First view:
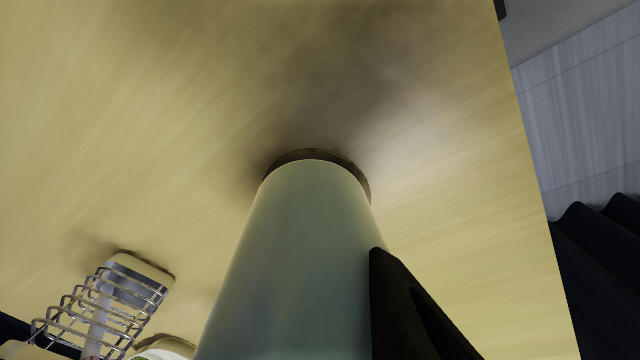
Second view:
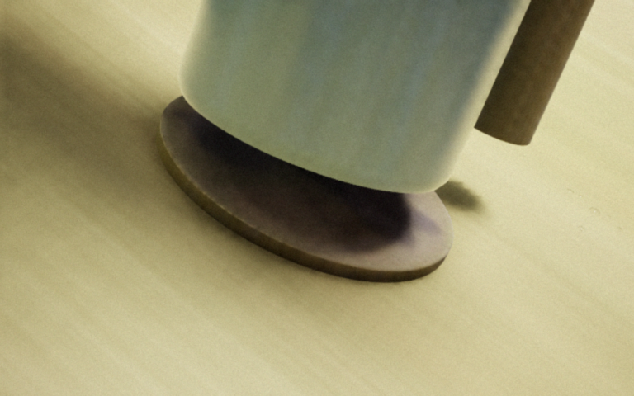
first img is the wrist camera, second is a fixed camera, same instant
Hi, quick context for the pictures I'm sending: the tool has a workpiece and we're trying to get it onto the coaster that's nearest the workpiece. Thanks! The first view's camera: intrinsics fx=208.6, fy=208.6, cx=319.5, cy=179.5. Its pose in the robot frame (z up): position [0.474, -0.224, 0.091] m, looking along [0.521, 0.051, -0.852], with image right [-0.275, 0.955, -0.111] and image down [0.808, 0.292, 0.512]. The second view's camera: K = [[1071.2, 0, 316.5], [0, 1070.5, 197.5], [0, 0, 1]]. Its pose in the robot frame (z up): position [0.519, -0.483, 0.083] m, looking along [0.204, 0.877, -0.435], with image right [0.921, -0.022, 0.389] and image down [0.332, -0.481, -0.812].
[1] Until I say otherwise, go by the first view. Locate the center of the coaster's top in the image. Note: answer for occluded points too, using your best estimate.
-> (314, 201)

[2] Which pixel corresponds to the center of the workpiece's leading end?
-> (311, 206)

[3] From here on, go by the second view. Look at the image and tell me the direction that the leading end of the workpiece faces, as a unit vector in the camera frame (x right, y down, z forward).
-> [-0.35, 0.89, 0.31]

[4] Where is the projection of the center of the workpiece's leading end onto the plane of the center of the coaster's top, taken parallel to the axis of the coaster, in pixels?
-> (295, 168)

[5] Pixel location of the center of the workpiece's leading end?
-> (313, 129)

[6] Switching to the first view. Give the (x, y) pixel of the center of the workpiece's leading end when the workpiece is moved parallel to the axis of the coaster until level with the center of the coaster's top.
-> (313, 196)

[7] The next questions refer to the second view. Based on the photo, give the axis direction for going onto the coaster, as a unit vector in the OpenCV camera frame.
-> [-0.39, 0.81, 0.44]

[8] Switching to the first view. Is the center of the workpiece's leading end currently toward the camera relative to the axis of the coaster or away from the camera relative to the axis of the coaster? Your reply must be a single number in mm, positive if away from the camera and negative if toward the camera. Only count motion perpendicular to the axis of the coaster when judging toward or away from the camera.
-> -5

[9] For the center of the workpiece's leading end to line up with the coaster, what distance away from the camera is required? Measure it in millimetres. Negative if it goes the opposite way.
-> 5

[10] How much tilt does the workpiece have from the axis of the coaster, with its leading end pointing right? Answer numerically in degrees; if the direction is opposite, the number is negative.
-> -9

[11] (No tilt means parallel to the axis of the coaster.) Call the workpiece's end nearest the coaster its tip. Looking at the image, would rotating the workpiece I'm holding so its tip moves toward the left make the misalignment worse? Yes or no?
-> Yes

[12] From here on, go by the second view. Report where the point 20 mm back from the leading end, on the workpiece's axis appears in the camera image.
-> (339, 61)

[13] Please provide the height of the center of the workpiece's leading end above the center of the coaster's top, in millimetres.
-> 13 mm

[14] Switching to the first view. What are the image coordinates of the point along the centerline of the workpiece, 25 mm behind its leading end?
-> (311, 231)

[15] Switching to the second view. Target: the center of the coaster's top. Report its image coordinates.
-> (311, 171)

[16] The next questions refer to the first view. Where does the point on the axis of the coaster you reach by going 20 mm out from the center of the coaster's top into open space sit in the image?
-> (311, 218)
